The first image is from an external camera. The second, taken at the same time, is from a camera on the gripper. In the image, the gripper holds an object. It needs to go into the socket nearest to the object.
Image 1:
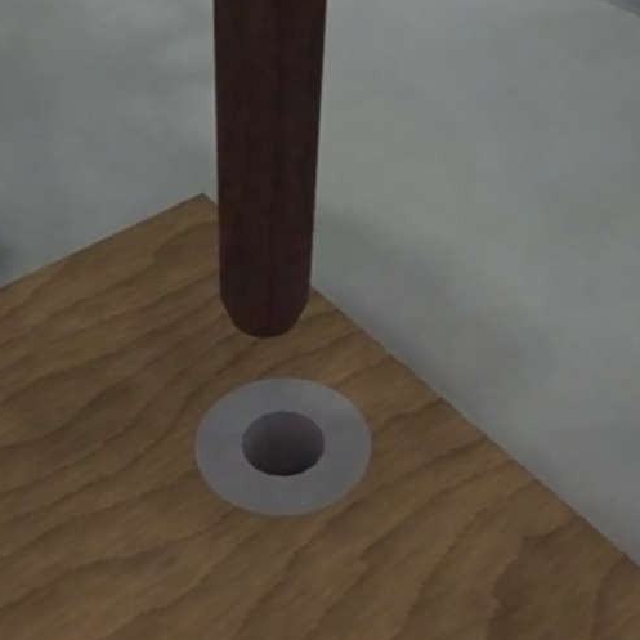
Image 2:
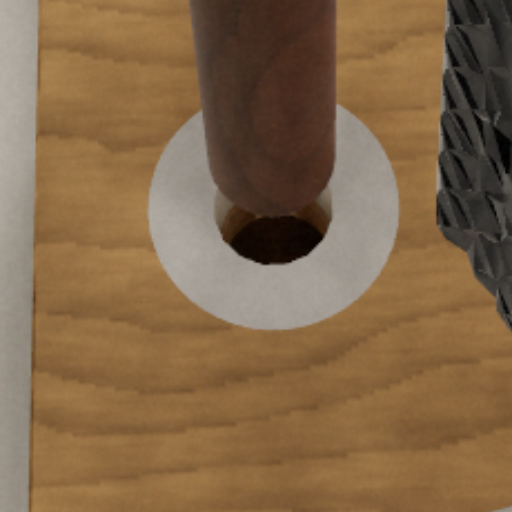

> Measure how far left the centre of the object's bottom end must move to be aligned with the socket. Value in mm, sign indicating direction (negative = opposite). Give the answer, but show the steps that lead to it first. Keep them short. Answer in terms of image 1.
Bottom at [264, 313], socket at [283, 443]
Gap along the axis ≈ 22.9 mm
Pushed straight in, it lands at [267, 432]
Its miss has a component of 15.2 px left
Scale that way ≈ 7.31 px/mm
Offset = 15.2 / 7.31 = 2.1 mm
Answer: -2.1

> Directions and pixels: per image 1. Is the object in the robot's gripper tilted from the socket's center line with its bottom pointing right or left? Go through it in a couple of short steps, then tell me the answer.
Bottom at [264, 313]
30 mm back along its center line: [267, 121]
If it were straight, that would be at [259, 112]
The difference has a component of 8.8 px right
At about 9.41 px/mm, that's 8.8 / 9.41 = 0.9 mm
Its top leans asin(0.9 / 30) = 2° that way, so its bottom points left
Answer: Left

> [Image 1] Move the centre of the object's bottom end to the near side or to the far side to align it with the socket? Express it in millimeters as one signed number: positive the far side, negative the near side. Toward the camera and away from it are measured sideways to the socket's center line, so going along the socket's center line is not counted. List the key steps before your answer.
Image 1: bottom at [264, 313], socket at [283, 443]
Image 2: bottom at [272, 170], socket at [273, 207]
Let g be the gap along the axis, d the offset away from image 1's camera, and s the offset to the right in image 1
s ≈ -2.1 mm
In image 1 it looks 16.0 mm out along the axis: 0.63 g + 0.77 d + 0.01 s = 16.0
In image 2 it looks 3.2 mm out along the axis: 0.26 g - 0.72 d + 0.64 s = 3.2
Solving: g = 23.0 mm, d = 2.0 mm
Answer: -2.0

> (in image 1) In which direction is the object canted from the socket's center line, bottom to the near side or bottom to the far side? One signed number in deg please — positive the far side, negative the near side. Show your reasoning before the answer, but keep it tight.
Bottom at [264, 313]
30 mm back along its center line: [267, 121]
If it were straight, that would be at [259, 112]
The difference has a component of 8.7 px to the near side
At about 5.44 px/mm, that's 8.7 / 5.44 = 1.6 mm
Its top leans asin(1.6 / 30) = 3° that way, so its bottom points to the far side
Answer: 3
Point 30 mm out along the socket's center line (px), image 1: [281, 281]
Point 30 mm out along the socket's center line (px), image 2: [264, 115]
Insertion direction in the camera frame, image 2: [0.06, 0.31, 0.95]
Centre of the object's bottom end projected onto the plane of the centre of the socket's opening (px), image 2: [278, 235]

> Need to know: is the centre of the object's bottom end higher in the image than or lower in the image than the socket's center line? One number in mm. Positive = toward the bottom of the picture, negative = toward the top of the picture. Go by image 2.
2.8

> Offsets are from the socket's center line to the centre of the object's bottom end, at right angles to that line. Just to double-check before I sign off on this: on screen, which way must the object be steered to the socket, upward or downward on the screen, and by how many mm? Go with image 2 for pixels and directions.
Upward, 2.8 mm
